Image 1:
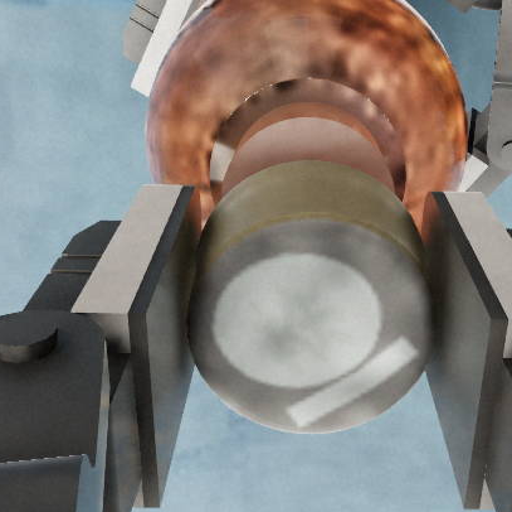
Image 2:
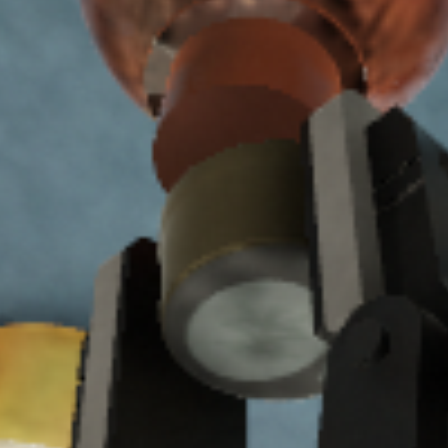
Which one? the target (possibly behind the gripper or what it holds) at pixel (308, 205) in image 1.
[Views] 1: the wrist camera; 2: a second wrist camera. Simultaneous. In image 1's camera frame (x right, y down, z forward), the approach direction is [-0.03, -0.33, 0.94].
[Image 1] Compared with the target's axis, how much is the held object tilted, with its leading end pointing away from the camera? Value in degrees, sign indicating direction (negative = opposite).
-6
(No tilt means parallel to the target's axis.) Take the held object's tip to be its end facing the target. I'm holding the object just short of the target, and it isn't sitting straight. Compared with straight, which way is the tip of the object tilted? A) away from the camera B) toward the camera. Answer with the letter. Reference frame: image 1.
B
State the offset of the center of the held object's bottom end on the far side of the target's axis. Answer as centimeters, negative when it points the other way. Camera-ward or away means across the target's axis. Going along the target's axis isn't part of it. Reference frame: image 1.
0.67
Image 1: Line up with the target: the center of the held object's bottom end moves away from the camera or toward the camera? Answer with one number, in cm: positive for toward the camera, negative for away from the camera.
0.67
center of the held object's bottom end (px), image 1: (310, 269)
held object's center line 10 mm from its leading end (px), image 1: (312, 303)
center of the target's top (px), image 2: (244, 161)
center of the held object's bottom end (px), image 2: (277, 228)
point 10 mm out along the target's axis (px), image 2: (238, 208)
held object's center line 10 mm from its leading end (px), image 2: (279, 283)
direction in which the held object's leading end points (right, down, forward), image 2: [-0.04, -0.56, 0.83]
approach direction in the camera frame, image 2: [0.04, -0.50, 0.87]
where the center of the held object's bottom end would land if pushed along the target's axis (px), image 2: (281, 190)
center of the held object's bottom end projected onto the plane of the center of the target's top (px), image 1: (310, 250)
